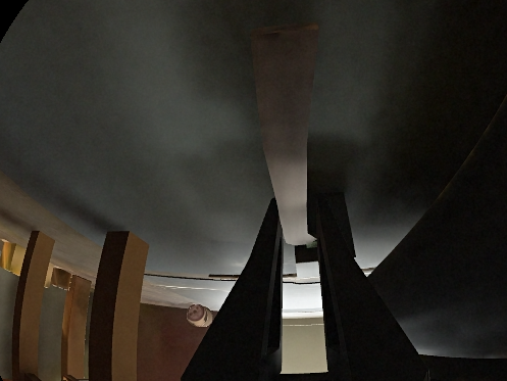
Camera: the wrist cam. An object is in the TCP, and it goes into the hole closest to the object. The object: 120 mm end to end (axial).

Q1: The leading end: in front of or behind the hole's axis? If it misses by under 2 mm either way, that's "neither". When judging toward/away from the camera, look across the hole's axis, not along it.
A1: in front
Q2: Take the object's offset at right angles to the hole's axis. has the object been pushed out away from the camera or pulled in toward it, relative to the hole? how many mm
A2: pulled in toward the camera, 3 mm
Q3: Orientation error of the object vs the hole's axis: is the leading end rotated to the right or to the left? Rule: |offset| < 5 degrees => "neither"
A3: neither
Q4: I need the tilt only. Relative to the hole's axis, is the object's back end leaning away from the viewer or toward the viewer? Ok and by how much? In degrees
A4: toward, 7 degrees
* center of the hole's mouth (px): [321, 243]
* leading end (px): [300, 242]
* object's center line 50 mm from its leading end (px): [300, 211]
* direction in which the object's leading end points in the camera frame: [0.01, 0.38, 0.93]
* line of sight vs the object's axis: 14 degrees
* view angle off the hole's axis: 21 degrees
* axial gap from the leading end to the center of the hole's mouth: 7 mm
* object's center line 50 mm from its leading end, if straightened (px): [299, 196]
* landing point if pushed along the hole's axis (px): [301, 246]
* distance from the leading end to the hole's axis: 12 mm
